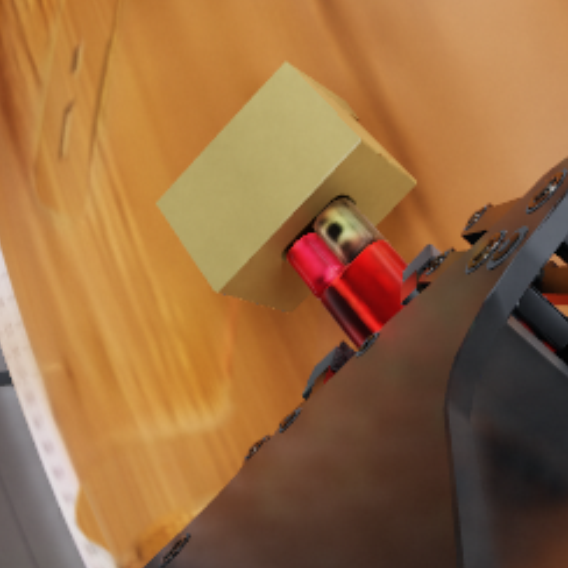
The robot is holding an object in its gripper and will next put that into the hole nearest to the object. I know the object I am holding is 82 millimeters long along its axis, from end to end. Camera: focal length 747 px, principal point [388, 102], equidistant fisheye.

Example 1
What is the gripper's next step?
Swing the object's tail end 7° to the far side, pivoting on its leading end. Move the object 2.0 mm to the far side. Then slide it straight in.

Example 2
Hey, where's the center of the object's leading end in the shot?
[318, 229]

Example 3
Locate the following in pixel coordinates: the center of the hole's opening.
[319, 230]

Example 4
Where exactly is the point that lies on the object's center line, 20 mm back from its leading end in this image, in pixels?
[363, 283]

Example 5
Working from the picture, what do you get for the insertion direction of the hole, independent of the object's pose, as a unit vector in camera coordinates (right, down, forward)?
[-0.61, -0.57, 0.55]

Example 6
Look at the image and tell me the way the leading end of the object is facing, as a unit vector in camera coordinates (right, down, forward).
[-0.56, -0.51, 0.65]

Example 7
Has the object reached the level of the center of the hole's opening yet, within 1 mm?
Yes

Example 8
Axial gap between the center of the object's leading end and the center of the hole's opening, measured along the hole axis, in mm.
0.8 mm

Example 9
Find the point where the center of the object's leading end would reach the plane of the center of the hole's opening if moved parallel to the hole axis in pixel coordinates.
[316, 227]

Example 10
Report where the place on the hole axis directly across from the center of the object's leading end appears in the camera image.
[321, 232]

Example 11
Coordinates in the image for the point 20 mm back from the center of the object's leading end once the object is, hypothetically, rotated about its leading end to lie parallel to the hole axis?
[367, 286]

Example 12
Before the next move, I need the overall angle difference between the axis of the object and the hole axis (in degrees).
7
